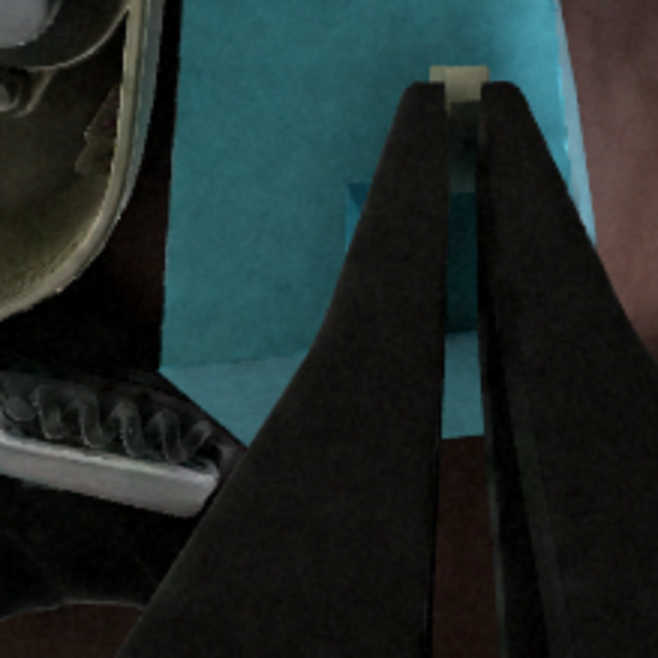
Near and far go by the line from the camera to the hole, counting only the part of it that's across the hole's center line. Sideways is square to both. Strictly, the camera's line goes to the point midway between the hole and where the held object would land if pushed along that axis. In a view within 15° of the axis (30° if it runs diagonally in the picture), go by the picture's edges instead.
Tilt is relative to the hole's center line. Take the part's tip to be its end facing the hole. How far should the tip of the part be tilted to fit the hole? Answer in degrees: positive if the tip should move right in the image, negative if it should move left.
+11°

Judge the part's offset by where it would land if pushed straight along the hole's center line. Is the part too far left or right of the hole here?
right

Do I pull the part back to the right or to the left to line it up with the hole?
left
